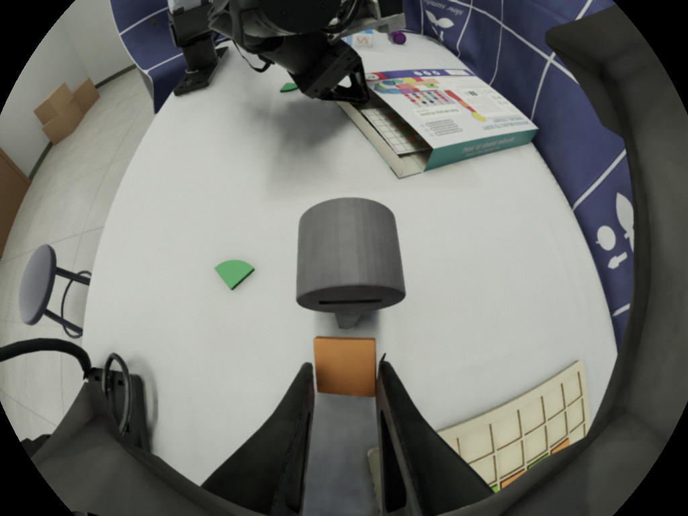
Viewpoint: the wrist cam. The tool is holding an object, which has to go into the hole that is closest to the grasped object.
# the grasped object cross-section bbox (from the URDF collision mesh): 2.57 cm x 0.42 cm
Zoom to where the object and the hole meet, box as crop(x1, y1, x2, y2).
crop(230, 260, 400, 430)
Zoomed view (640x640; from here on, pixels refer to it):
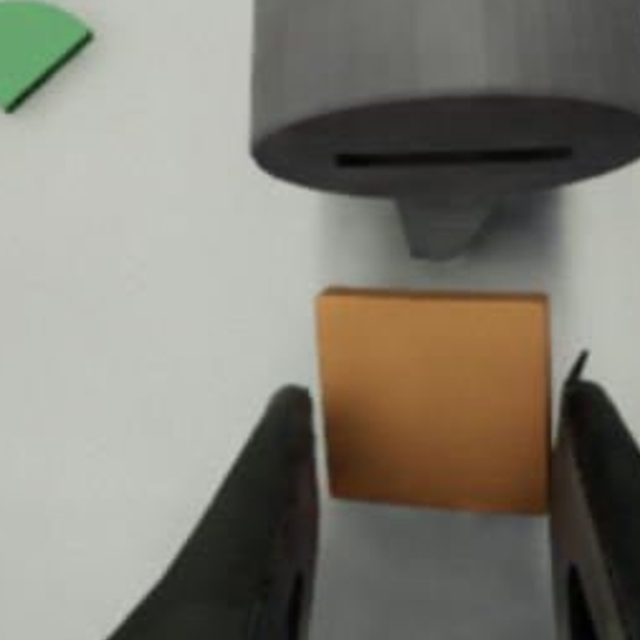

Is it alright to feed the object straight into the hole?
Not yet. Tilt the object's tail end 22.2° toward the viewer, pivoting on its leading end. Turn it 17.3° clockwise, as seen from its tail end. Shift the object 4 mm to the right. Then guide it straight in.

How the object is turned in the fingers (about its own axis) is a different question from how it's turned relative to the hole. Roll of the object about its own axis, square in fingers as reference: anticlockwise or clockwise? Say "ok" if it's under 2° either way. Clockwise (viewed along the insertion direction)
anticlockwise

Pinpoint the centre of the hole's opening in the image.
(457, 157)

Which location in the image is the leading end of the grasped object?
(429, 294)

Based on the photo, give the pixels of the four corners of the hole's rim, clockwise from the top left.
(333, 154), (581, 146), (572, 159), (337, 167)

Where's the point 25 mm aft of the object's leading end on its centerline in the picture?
(439, 496)

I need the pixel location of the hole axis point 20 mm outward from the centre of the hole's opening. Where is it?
(465, 336)

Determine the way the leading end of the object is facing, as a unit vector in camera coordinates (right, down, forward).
[-0.04, -1.00, 0.03]

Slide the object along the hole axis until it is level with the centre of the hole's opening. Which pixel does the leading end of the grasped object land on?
(424, 159)

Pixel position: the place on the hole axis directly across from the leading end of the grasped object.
(463, 292)

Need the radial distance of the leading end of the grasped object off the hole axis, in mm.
4 mm
